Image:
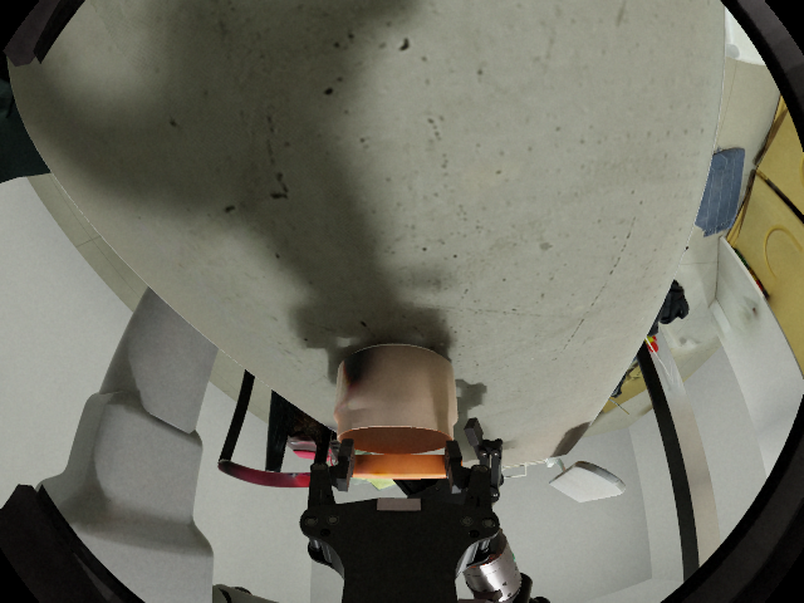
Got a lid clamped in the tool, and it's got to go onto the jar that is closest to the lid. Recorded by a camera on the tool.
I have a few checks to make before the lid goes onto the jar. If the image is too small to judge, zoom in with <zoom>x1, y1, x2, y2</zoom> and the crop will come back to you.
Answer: <zoom>240, 320, 490, 570</zoom>
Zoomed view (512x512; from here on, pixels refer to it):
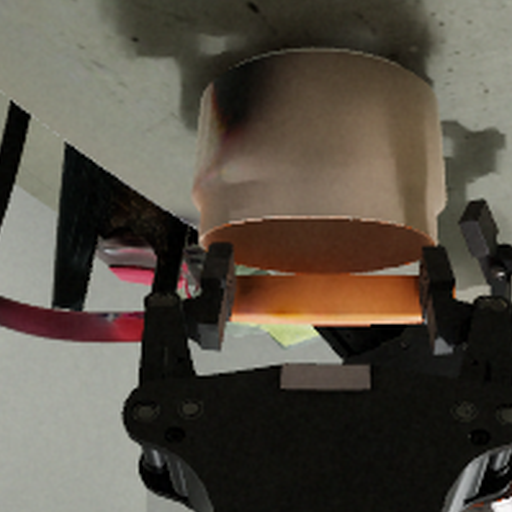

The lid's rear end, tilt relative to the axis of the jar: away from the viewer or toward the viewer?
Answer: away

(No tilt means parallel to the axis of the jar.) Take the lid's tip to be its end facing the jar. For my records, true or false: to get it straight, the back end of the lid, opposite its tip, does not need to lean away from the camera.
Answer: True

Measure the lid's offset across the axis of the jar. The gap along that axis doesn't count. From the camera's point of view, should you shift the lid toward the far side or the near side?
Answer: The near side

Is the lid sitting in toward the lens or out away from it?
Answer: out
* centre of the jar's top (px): (317, 250)
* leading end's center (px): (329, 285)
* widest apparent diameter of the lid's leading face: 251 px
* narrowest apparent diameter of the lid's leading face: 20 px
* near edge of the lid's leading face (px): (330, 274)
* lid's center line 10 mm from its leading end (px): (329, 312)
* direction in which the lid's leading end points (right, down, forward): [0.00, -0.84, 0.54]
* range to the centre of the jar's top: 23.9 cm
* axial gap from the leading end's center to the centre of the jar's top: 10.2 mm
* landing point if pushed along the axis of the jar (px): (329, 258)
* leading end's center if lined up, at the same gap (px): (317, 278)
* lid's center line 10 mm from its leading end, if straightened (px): (329, 311)
